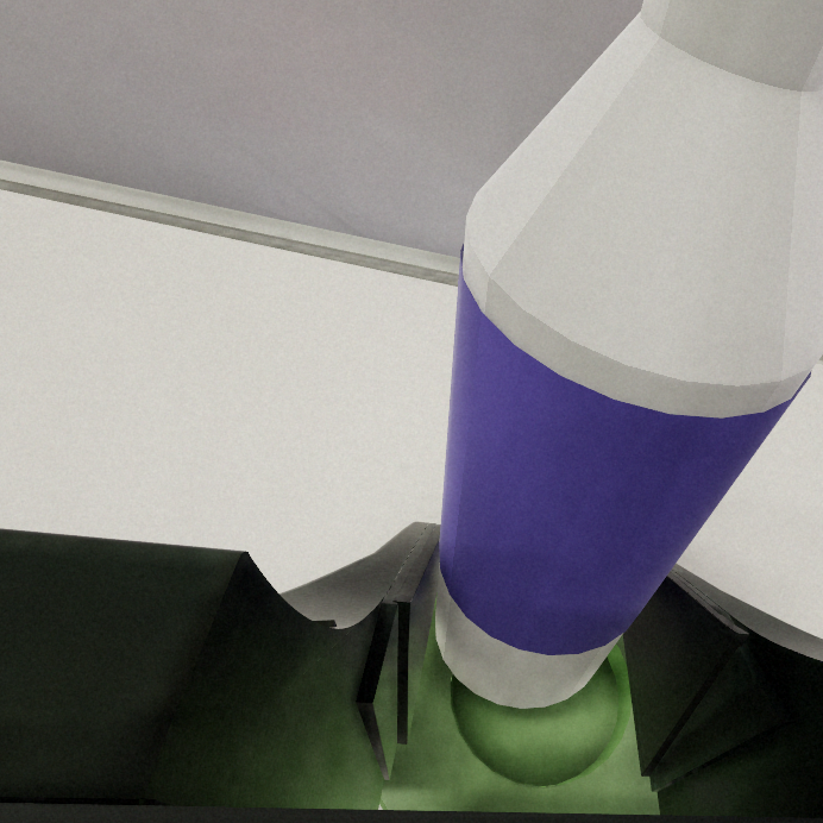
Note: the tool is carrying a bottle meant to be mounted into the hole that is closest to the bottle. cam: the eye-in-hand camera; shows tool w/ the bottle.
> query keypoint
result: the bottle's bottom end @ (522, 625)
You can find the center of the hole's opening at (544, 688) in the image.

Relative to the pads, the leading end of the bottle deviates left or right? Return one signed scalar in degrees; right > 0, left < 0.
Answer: -1.0

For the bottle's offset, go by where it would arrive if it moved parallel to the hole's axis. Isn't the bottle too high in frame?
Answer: Yes

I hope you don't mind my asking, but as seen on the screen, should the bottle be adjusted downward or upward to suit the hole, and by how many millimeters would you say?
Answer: Downward, 16 mm

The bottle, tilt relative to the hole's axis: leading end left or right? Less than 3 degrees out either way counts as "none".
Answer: none

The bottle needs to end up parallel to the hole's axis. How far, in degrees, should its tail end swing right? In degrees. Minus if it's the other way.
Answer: -0.9

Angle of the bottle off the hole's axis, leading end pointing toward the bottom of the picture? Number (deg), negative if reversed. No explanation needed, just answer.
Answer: 11.4

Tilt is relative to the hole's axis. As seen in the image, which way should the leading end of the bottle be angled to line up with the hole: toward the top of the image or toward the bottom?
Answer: top

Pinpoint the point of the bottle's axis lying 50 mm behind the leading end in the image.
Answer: (562, 518)

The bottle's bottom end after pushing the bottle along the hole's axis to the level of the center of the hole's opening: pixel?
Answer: (518, 633)
